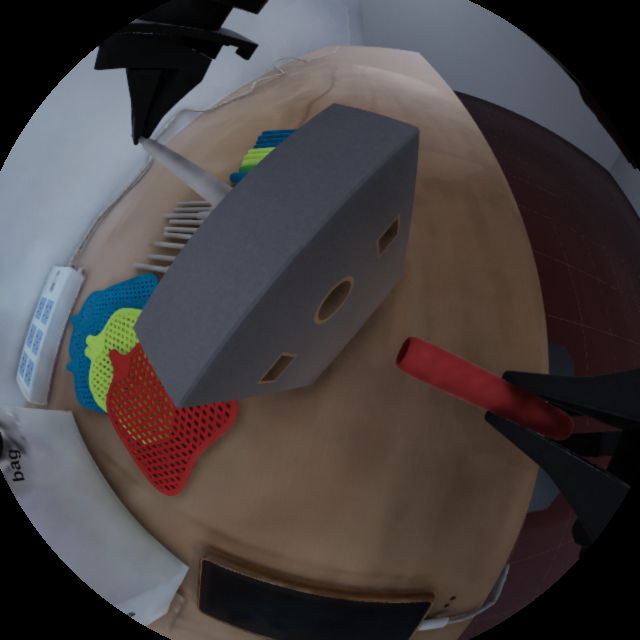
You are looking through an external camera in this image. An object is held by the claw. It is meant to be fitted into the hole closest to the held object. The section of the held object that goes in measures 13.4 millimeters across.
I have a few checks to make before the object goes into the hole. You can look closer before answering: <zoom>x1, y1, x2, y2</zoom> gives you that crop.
<zoom>270, 210, 570, 510</zoom>
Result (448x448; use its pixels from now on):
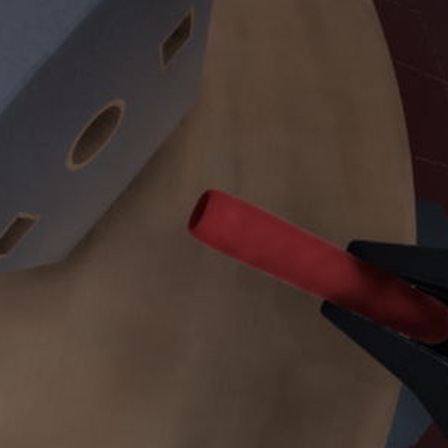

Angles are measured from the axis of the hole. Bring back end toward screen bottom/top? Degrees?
Toward screen bottom, 14°

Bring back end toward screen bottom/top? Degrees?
Toward screen bottom, 14°

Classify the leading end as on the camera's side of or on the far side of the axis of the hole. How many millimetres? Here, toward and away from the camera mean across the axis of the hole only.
6.0 mm to the far side

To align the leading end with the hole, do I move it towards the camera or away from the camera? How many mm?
6.0 mm towards

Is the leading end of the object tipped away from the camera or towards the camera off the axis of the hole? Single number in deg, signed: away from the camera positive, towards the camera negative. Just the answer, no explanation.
-12

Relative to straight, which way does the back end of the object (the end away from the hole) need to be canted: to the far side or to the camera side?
Camera side
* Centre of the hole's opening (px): [97, 135]
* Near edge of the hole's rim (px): [86, 128]
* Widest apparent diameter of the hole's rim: 73 px
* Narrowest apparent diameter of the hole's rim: 23 px
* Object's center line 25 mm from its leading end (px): [285, 252]
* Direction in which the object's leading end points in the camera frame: [-0.90, -0.42, 0.13]
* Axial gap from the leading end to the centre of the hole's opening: 27.8 mm
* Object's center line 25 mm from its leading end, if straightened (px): [278, 279]
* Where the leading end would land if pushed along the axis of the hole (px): [106, 136]
